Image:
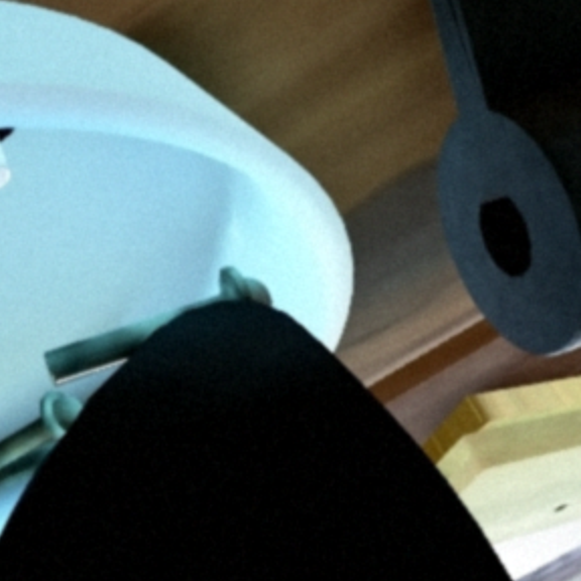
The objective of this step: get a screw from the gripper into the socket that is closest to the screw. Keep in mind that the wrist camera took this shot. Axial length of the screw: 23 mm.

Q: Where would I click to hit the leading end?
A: (269, 295)

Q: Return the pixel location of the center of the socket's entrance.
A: (504, 234)

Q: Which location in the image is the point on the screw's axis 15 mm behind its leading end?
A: (126, 343)

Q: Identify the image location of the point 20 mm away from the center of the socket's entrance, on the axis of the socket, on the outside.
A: (333, 292)

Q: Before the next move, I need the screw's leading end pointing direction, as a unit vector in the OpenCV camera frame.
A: [0.92, -0.31, 0.24]

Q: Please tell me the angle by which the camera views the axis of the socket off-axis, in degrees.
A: 61

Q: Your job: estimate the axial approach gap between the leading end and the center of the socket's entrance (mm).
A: 26.5

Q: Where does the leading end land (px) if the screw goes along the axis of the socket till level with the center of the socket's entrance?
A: (500, 217)

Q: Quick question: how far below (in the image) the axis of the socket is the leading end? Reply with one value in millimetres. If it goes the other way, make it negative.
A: -1.7

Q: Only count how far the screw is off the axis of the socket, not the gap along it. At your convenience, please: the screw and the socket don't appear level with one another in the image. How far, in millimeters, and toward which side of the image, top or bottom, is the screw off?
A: Toward the top, 1.7 mm

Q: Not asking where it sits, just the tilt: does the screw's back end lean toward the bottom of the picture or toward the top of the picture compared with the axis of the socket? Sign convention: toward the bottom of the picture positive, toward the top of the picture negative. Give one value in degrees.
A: 0

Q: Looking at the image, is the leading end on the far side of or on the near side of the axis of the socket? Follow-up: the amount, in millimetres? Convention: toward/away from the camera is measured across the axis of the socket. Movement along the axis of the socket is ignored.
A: 0.4 mm to the near side
